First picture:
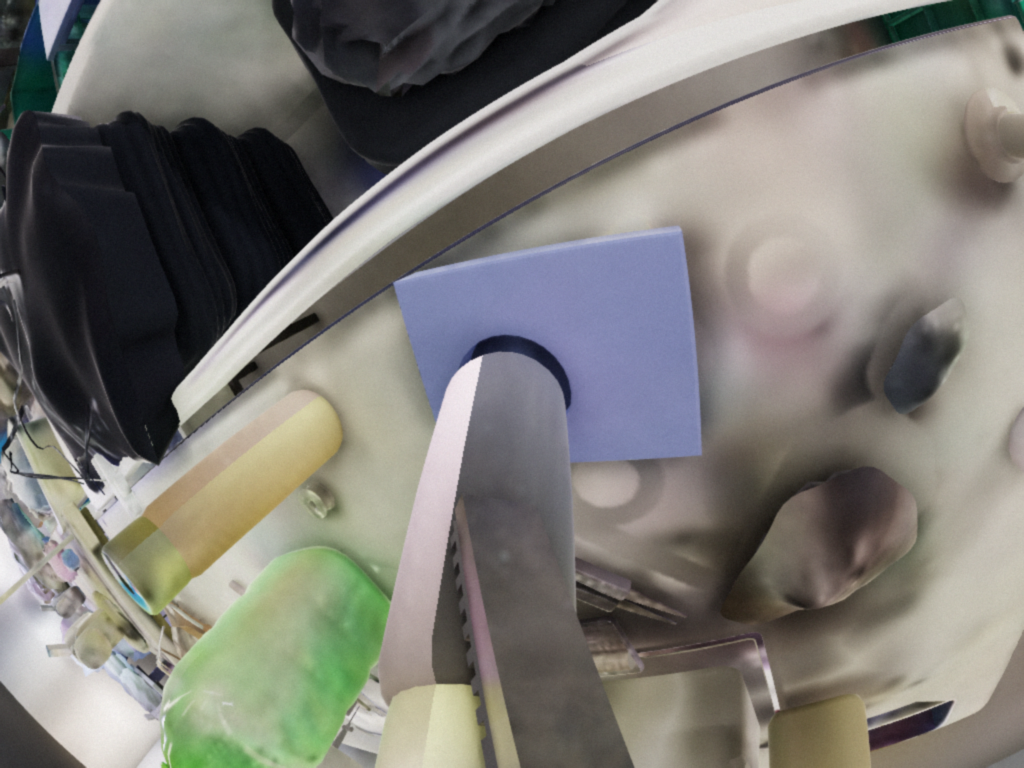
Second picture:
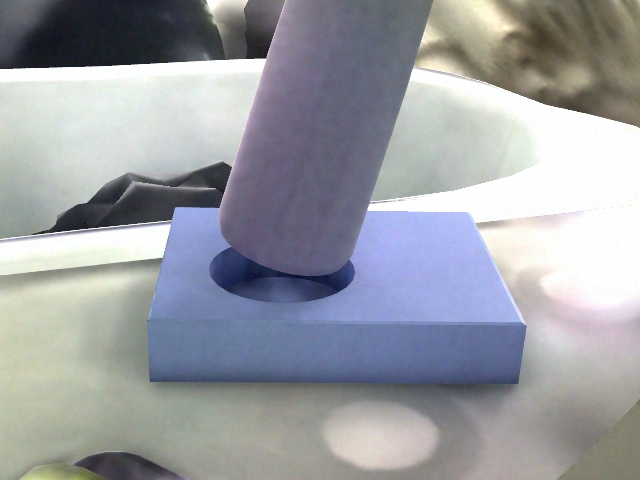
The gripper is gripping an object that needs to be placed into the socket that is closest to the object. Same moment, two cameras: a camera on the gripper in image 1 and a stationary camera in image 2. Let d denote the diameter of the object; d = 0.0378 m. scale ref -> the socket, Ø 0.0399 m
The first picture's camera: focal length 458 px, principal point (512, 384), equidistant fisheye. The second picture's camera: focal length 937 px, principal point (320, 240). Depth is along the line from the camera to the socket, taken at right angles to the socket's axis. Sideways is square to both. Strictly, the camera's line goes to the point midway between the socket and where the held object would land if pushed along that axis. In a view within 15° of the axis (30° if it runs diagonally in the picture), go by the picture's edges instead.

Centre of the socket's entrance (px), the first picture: (512, 391)
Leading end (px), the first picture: (504, 403)
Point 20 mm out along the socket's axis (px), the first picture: (492, 420)
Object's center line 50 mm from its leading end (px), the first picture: (494, 506)
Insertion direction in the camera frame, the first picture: [0.29, -0.41, 0.86]
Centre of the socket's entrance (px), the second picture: (282, 268)
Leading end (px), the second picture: (283, 241)
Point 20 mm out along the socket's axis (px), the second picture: (283, 201)
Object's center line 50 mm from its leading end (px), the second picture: (337, 69)
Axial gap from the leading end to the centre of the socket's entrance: 8 mm
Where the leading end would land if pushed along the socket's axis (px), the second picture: (282, 268)
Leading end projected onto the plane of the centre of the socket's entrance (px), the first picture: (512, 392)
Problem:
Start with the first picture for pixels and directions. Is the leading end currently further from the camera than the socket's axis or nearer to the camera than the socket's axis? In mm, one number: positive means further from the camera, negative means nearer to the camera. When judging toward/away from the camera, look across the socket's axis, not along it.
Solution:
0
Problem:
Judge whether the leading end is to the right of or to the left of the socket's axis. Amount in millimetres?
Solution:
0 mm
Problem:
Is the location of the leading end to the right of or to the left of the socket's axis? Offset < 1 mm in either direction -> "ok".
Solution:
ok
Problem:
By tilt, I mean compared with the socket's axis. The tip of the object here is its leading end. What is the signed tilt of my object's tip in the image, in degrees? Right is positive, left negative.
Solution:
-13°
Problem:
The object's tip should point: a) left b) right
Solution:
b
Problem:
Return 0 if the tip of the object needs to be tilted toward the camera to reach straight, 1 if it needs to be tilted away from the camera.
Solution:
0
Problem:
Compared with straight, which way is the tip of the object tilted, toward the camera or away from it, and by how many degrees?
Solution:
Away from the camera, 8°
